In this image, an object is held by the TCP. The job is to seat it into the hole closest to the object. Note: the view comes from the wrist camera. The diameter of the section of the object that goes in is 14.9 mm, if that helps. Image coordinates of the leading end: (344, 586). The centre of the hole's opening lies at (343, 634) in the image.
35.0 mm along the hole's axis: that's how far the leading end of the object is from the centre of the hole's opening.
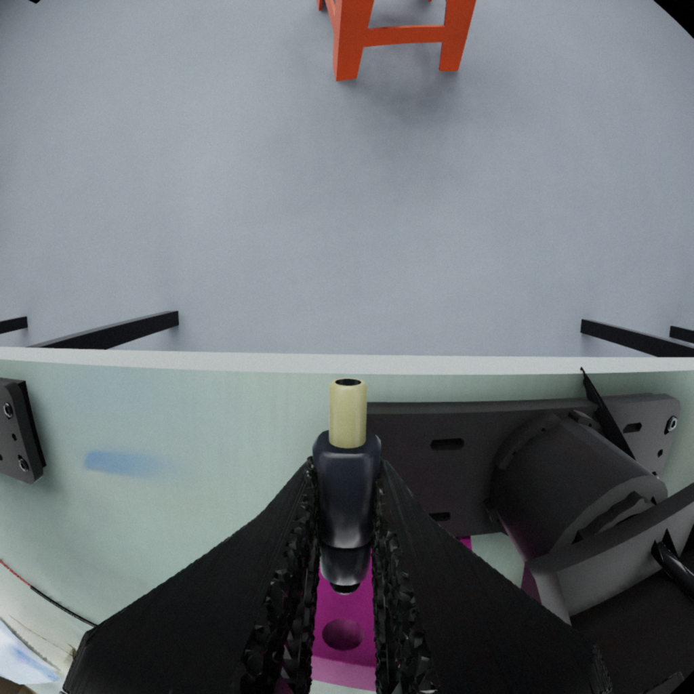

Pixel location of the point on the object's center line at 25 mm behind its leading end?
(345, 528)

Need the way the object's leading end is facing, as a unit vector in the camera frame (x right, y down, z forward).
[-0.01, 0.99, 0.17]

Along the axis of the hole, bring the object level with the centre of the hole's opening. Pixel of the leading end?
(342, 640)

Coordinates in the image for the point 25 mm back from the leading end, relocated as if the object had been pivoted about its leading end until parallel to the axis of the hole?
(346, 530)

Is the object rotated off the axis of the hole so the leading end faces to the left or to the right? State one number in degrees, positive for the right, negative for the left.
1

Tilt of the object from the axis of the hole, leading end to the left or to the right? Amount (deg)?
1° right

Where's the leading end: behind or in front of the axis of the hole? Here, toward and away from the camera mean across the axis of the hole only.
In front

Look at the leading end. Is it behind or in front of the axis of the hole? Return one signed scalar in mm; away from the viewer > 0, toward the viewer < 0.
-3.0

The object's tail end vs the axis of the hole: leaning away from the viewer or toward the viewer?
Away

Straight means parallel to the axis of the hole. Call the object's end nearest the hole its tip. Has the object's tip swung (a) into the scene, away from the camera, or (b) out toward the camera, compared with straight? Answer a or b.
b

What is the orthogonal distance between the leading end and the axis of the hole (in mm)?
3.0
